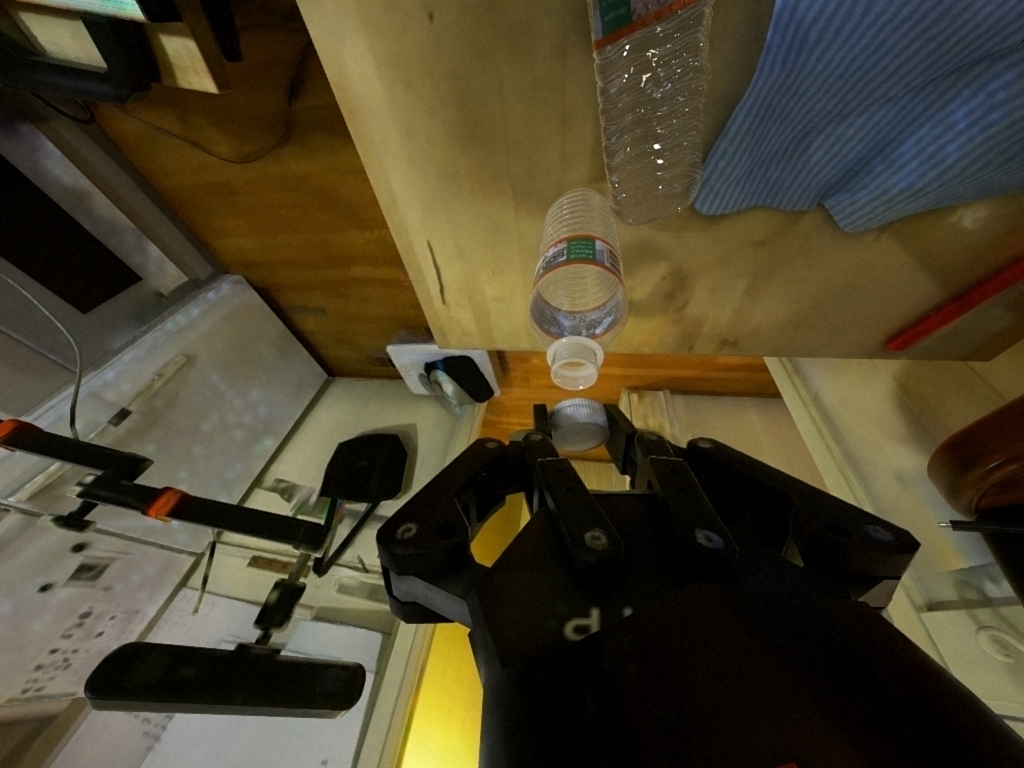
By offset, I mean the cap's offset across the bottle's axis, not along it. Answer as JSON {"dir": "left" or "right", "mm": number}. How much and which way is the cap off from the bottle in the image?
{"dir": "right", "mm": 2}
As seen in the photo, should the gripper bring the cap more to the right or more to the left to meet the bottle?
It should bring it more to the left.
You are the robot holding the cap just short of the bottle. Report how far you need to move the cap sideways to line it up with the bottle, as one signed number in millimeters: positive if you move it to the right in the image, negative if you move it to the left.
-2 mm
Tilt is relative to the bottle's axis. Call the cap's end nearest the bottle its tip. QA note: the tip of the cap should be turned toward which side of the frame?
Right
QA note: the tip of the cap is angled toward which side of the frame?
Left
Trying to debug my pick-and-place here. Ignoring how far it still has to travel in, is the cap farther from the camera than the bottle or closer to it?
Farther
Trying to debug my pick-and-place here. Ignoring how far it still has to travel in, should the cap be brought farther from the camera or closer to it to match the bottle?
Closer
